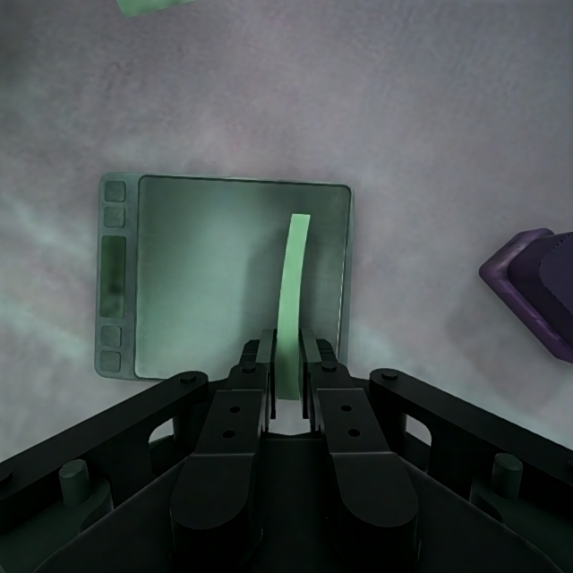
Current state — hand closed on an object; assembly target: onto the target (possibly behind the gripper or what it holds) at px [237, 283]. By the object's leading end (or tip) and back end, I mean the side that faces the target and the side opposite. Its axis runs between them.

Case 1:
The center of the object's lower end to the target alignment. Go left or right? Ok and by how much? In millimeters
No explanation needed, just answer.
25.5 mm left
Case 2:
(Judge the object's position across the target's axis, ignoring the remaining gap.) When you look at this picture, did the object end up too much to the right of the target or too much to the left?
right
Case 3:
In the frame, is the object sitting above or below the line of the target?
Below
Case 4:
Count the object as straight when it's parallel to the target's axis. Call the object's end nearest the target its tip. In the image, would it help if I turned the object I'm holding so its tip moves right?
Yes
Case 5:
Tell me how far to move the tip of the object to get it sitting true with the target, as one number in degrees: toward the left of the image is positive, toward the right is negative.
-3°
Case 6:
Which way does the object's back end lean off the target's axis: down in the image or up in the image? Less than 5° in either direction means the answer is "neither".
neither
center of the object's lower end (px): (291, 302)
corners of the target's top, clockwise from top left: (137, 172), (352, 183), (338, 394), (127, 379)
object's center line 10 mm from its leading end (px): (291, 306)
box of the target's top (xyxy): [127, 172, 352, 394]
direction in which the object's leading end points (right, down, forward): [-0.01, -0.09, 1.00]
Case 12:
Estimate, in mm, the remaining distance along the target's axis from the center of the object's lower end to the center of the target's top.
Can't tell exactly when looking along the axis: about 0 to 9 mm. A side view would settle it.
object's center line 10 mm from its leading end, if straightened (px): (290, 304)
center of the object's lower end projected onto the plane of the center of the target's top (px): (291, 301)
